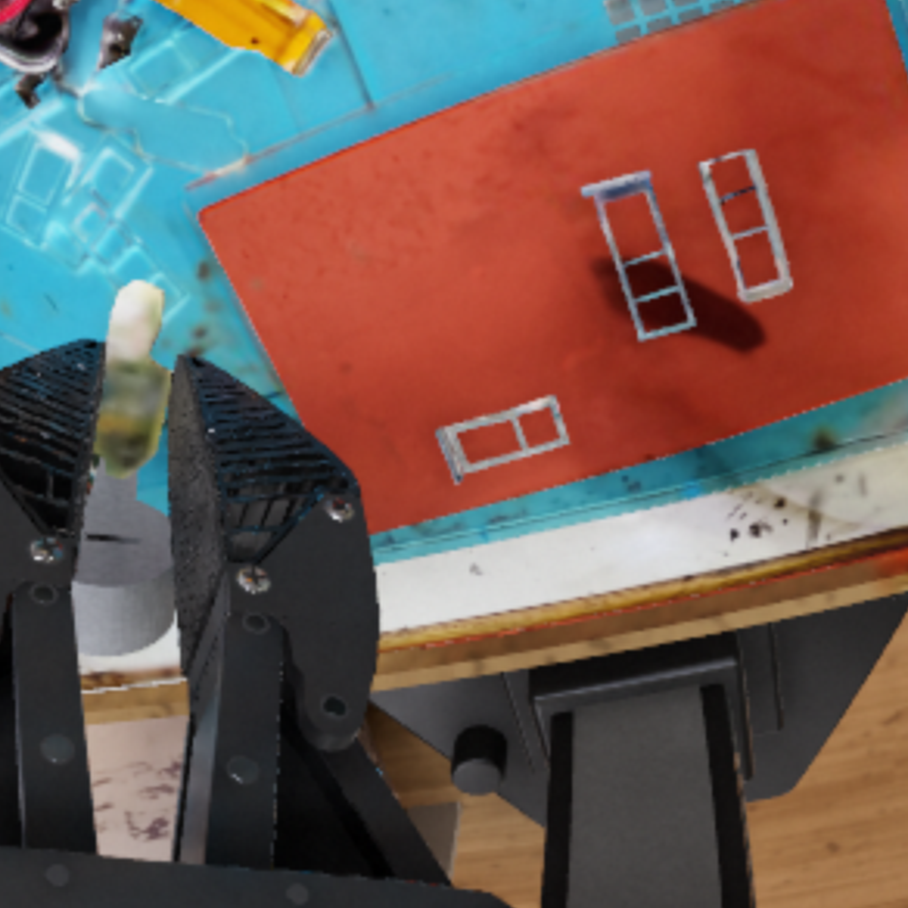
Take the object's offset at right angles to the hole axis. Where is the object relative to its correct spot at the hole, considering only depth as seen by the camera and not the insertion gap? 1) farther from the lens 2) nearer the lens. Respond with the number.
2
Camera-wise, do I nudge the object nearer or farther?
farther
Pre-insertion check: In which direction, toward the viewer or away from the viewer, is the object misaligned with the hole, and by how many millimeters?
Toward the viewer, 3 mm
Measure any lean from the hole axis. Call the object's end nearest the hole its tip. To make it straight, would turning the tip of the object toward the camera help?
No
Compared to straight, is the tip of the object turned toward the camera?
Yes
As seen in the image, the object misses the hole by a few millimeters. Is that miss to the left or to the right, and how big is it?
To the right, 2 mm
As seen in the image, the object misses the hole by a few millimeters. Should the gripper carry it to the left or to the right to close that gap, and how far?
To the left, 2 mm
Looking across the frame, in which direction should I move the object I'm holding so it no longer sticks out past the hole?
To the left.
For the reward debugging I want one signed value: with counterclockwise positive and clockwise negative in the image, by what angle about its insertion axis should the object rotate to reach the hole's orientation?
-7°
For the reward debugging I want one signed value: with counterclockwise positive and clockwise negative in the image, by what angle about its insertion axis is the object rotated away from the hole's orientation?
7°
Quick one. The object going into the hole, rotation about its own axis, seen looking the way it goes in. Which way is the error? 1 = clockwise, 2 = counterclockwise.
2
